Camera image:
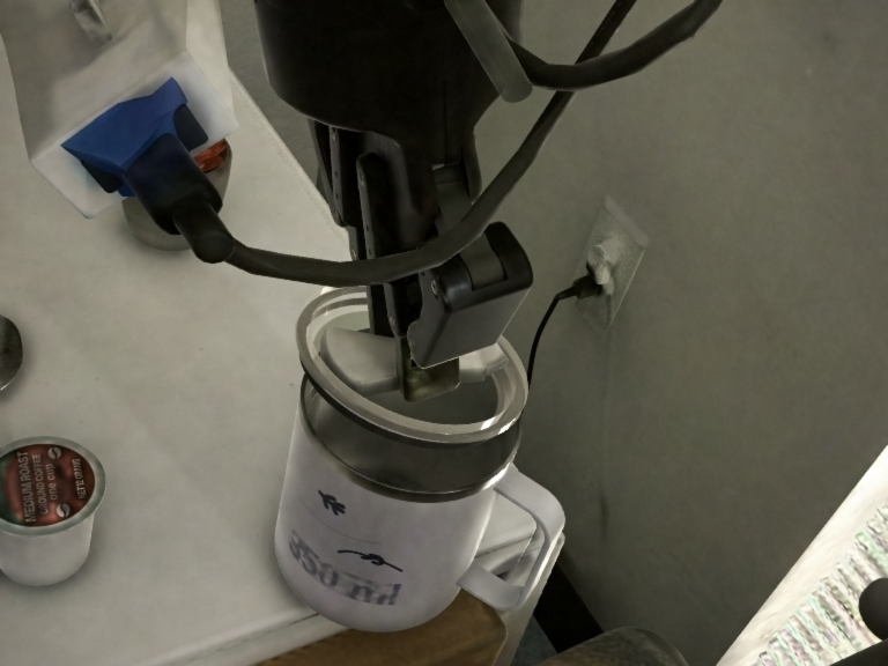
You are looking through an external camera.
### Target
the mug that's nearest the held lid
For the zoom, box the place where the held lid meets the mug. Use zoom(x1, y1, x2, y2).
zoom(90, 180, 560, 650)
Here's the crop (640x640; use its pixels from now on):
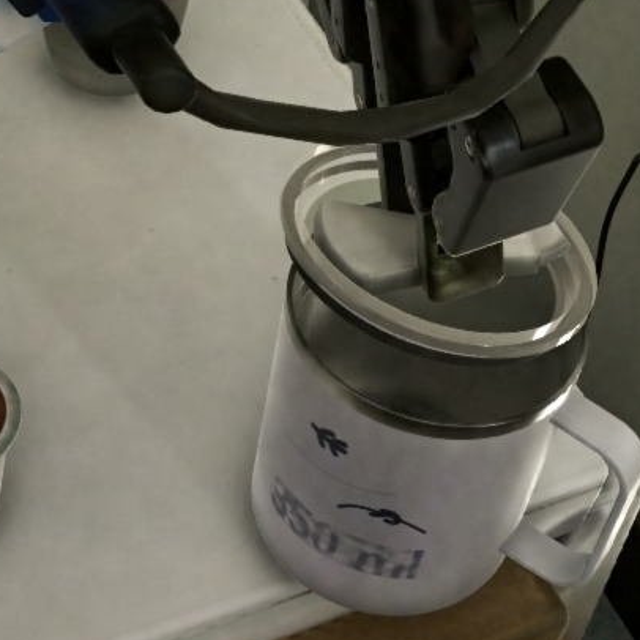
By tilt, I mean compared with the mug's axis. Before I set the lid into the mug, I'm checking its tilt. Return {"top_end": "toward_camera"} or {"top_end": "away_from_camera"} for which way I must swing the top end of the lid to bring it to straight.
{"top_end": "toward_camera"}
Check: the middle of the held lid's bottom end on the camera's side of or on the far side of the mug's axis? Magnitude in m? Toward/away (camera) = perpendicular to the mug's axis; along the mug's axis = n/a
0.0032 m to the camera's side
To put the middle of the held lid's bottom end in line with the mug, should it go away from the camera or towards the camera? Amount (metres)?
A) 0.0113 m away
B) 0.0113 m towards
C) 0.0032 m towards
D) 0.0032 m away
D
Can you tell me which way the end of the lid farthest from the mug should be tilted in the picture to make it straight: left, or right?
Left
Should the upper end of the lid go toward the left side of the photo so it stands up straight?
Yes
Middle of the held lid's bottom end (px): (431, 261)
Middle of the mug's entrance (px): (440, 304)
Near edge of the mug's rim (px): (409, 415)
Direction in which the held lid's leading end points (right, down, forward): [-0.34, 0.77, 0.54]
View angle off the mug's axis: 45°
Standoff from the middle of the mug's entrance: 0.0186 m
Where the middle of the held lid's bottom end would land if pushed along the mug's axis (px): (418, 306)
